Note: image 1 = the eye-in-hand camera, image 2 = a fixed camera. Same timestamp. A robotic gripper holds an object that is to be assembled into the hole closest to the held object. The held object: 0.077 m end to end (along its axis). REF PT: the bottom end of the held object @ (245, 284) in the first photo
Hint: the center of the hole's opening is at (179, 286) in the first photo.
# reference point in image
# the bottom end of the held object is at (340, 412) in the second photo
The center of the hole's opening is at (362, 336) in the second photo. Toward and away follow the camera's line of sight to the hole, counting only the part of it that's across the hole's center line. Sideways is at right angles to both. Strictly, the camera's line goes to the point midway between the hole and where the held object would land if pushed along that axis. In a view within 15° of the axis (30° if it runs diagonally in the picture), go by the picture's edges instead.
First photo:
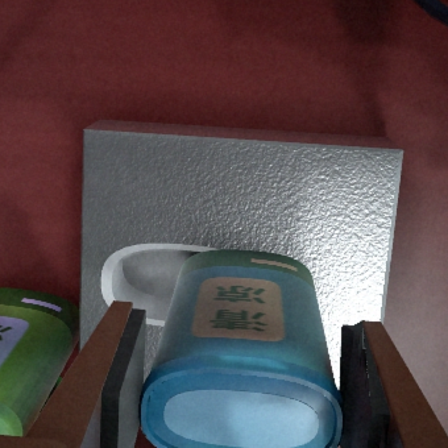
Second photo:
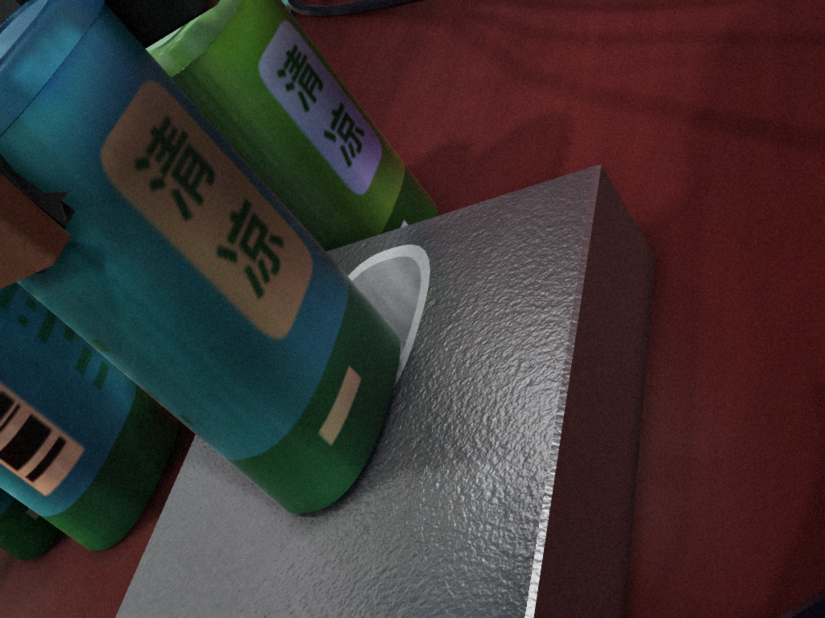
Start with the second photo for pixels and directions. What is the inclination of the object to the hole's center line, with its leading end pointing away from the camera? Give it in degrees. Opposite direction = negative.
-1

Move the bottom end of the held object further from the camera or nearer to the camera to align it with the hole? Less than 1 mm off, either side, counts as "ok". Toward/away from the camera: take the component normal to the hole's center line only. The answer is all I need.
Further

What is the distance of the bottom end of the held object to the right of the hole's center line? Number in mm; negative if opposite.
-12

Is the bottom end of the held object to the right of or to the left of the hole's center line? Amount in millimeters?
12 mm left
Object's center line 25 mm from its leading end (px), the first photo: (244, 317)
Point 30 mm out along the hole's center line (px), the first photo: (168, 324)
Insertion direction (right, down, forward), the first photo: [0.07, -0.23, 0.97]
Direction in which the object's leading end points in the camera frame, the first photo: [0.07, -0.25, 0.97]
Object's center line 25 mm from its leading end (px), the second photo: (245, 319)
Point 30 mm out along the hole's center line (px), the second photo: (262, 224)
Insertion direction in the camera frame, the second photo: [0.53, 0.64, 0.56]
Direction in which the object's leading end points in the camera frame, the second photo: [0.55, 0.64, 0.54]
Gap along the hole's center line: 2 mm
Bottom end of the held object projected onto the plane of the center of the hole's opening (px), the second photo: (346, 418)
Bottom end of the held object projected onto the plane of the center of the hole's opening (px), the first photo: (245, 282)
